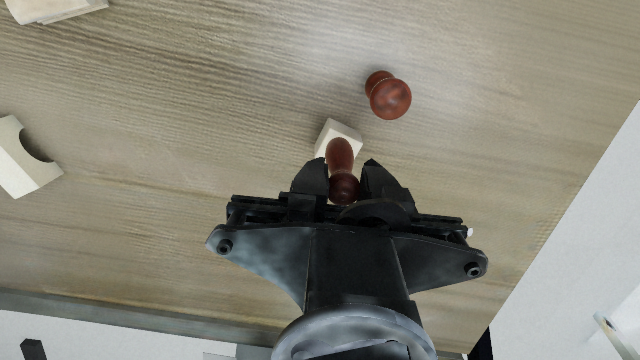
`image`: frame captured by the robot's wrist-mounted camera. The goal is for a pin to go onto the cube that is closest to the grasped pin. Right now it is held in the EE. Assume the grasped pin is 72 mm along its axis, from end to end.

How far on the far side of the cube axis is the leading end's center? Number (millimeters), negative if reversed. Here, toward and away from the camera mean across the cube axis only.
-13.6
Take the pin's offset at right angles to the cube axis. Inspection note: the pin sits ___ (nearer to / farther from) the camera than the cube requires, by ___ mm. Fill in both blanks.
Nearer to, 13.6 mm
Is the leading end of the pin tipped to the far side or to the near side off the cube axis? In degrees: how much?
Far side, 3°
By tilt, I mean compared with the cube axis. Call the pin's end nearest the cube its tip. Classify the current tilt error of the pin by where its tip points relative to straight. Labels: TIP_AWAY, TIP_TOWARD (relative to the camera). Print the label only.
TIP_AWAY
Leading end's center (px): (338,148)
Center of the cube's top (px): (338,151)
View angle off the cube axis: 22°
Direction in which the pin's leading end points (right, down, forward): [0.02, -0.42, 0.91]
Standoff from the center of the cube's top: 27.5 mm
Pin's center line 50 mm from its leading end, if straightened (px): (342,181)
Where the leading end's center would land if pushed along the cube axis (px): (337,135)
